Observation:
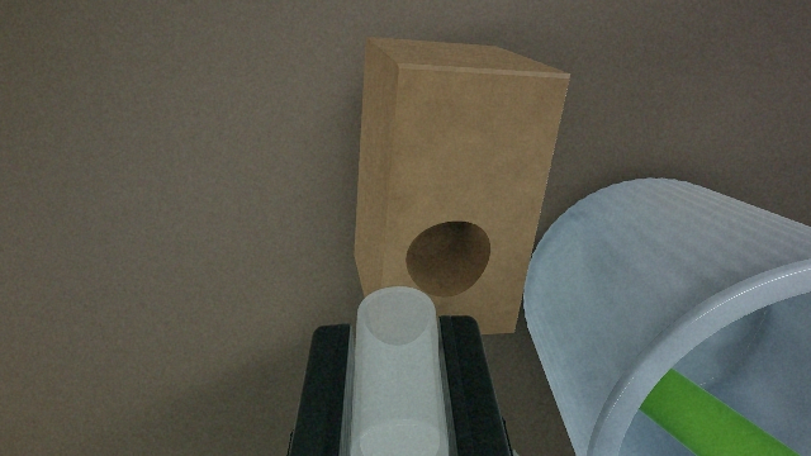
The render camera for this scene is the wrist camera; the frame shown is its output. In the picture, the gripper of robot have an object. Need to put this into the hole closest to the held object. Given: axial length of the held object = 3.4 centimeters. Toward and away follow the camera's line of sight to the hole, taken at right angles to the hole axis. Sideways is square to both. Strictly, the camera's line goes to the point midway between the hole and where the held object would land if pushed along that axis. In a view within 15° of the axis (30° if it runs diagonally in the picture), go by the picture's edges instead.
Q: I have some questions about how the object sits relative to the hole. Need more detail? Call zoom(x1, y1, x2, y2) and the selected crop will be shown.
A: zoom(240, 116, 580, 456)
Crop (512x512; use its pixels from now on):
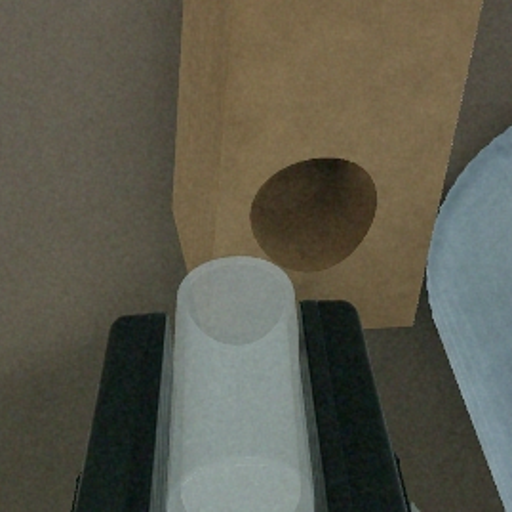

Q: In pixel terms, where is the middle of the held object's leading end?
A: (236, 303)

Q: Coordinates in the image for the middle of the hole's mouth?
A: (314, 215)

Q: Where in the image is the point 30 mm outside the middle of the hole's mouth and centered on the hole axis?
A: (396, 360)

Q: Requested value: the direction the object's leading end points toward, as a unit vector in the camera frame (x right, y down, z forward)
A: [-0.03, -0.44, 0.90]

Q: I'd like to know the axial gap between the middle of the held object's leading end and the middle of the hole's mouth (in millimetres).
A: 3

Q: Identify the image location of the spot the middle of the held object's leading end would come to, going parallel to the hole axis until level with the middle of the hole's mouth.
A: (232, 292)

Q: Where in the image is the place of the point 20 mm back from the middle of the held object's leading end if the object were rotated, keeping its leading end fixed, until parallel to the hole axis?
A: (269, 407)

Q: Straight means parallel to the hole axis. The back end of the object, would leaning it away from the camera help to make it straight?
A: Yes

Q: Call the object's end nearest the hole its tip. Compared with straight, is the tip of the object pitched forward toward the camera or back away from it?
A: The tip is pitched back away from the camera.

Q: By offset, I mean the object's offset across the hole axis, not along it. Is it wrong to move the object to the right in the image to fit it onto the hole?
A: No

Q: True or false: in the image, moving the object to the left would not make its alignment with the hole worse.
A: False

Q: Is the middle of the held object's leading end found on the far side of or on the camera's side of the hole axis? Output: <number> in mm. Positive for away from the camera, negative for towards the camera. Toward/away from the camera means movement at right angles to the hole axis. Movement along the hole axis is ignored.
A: 6

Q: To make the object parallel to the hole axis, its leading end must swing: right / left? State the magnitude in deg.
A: 9° left

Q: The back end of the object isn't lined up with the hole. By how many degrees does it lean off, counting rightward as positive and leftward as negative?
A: -9°
